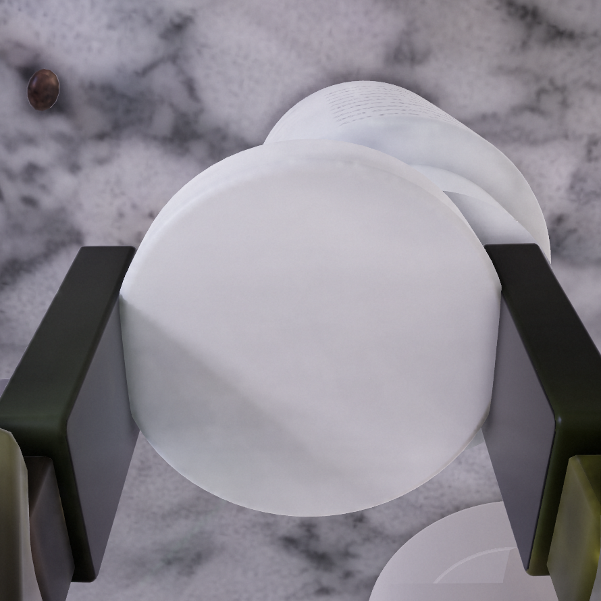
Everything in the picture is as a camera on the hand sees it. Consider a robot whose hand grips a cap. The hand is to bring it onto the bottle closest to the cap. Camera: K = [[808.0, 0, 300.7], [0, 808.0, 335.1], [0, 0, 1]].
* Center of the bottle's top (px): [417, 334]
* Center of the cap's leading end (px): [309, 320]
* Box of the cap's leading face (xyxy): [128, 138, 490, 470]
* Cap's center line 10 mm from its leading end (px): [311, 355]
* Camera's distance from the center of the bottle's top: 11.4 cm
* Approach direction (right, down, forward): [-0.02, -0.38, 0.93]
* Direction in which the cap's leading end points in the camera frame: [-0.01, -0.43, 0.90]
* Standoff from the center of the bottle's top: 7.2 mm
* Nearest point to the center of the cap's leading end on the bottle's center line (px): [426, 354]
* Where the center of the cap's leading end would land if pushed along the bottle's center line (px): [308, 301]
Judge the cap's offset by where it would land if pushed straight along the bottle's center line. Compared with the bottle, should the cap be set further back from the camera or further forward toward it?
Further back
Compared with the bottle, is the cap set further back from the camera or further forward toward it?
Further forward
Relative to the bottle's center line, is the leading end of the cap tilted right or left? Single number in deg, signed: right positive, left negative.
1
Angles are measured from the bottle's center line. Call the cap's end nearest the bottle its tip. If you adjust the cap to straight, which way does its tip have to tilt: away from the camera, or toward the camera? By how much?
Away from the camera, 3 degrees
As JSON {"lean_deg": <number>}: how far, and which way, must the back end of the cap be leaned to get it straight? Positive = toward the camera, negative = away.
{"lean_deg": 3}
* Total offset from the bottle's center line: 16.1 mm
